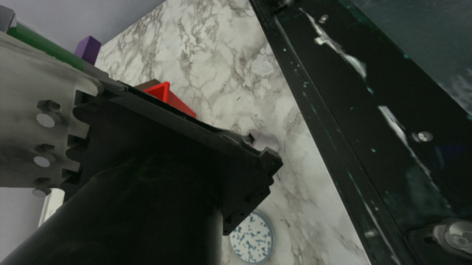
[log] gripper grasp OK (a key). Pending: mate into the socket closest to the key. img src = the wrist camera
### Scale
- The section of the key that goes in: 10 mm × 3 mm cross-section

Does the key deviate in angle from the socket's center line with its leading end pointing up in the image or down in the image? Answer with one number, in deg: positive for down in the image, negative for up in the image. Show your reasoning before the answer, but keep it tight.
Leading end at (249, 138)
10 mm back along its center line: (245, 138)
If it were straight, that would be at (244, 137)
The difference has a component of 0.9 px down in the image
At about 0.76 px/mm, that's 0.9 / 0.76 = 1.2 mm
Its back end leans asin(1.2 / 10) = 7° that way, so its leading end points up in the image
=> -7
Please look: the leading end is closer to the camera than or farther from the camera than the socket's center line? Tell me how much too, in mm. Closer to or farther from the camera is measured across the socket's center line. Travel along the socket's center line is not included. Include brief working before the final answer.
Leading end at (249, 138), socket at (250, 138)
Gap along the axis ≈ 1.5 mm
Pushed straight in, it lands at (250, 138)
Its miss has a component of 0.1 px farther from the camera
Scale that way ≈ 0.46 px/mm
Offset = 0.1 / 0.46 = 0.2 mm
=> Farther, 0.2 mm
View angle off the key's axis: 30 degrees
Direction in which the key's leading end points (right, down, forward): [0.59, 0.03, 0.81]
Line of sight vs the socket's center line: 51 degrees
